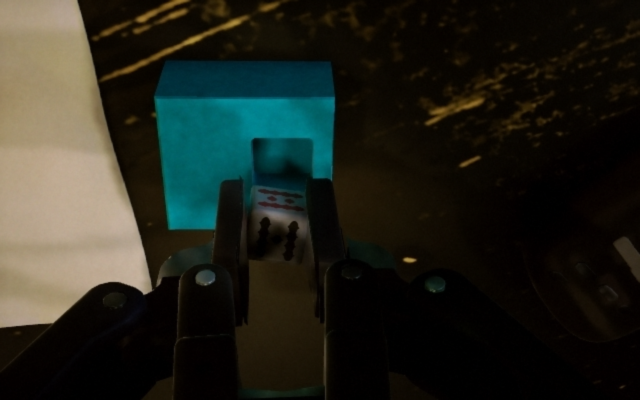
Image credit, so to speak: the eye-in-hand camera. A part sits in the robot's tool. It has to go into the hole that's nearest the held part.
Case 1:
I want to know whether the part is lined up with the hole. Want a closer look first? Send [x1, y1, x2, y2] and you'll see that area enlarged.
[200, 70, 400, 270]
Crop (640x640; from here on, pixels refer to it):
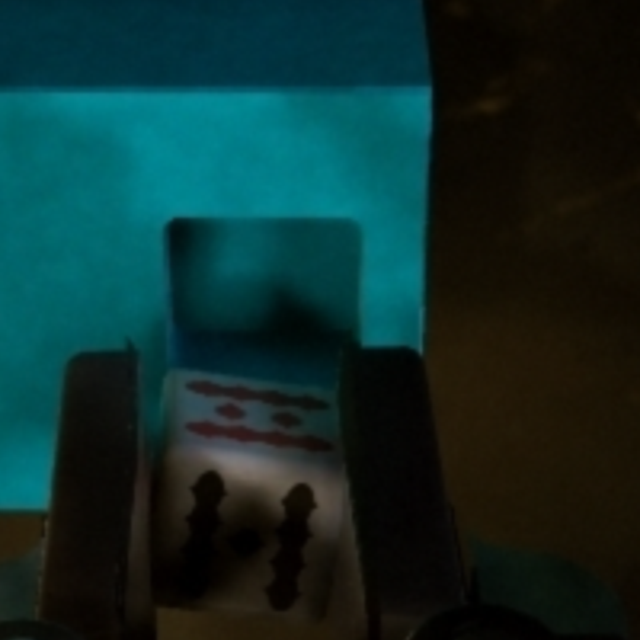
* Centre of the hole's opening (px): (263, 303)
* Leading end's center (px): (242, 452)
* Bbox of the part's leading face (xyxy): [140, 361, 347, 540]
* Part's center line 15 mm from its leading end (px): (243, 538)
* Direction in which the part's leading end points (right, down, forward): [-0.06, -0.47, 0.88]
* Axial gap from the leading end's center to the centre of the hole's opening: 10 mm
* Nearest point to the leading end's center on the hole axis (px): (263, 363)
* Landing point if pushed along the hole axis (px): (244, 391)
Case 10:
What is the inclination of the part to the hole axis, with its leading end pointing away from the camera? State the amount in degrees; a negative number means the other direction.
6
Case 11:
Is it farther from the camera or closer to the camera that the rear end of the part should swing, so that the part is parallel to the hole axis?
Farther
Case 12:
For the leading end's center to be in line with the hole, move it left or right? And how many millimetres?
Right, 2 mm
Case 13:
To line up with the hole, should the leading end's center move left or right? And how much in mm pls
Right, 2 mm
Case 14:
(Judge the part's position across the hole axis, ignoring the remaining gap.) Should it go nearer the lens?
Yes
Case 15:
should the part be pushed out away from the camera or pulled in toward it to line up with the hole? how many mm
pulled in toward the camera, 9 mm
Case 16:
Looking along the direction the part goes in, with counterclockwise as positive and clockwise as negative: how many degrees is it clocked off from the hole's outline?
-10°
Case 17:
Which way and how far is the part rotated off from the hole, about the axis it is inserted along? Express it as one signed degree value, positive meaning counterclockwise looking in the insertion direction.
-10°
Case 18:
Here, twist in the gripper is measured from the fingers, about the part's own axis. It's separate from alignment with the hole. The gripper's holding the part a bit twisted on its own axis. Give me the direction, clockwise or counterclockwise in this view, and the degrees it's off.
Clockwise, 11°
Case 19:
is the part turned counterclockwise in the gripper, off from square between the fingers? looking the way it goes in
no
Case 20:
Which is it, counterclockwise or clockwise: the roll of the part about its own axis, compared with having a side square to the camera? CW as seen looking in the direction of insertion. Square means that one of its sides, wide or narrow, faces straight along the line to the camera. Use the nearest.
Clockwise
